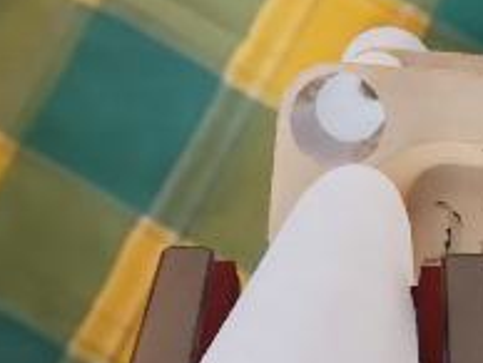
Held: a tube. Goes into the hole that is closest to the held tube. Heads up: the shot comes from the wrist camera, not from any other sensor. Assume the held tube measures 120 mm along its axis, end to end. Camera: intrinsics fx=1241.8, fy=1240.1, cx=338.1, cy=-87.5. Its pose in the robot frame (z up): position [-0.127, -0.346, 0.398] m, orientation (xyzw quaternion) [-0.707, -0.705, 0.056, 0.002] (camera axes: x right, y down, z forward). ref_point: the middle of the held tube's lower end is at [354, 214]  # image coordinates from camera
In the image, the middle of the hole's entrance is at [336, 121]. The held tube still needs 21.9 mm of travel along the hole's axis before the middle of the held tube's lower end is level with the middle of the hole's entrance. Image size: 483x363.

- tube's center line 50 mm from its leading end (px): [336, 286]
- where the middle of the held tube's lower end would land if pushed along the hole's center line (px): [362, 193]
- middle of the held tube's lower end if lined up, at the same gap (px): [325, 133]
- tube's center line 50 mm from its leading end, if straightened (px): [326, 286]
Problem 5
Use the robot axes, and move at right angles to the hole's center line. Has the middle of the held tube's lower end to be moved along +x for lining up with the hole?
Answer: no
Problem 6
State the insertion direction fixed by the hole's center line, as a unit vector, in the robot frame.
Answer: [0.00, 0.00, -1.00]
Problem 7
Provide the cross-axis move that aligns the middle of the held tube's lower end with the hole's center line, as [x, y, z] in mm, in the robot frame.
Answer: [-12.2, -4.4, 0.0]
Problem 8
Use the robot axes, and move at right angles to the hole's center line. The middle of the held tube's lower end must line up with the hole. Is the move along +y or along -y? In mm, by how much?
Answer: -y, 4.4 mm
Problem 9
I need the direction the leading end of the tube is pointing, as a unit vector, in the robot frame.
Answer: [0.00, -0.02, -1.00]
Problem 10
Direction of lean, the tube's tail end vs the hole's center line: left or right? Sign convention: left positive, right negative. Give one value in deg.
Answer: -1
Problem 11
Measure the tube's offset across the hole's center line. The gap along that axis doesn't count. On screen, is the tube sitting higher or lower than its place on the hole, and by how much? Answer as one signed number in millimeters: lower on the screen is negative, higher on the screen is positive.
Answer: -12.2 mm
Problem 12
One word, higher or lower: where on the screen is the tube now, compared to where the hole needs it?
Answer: lower
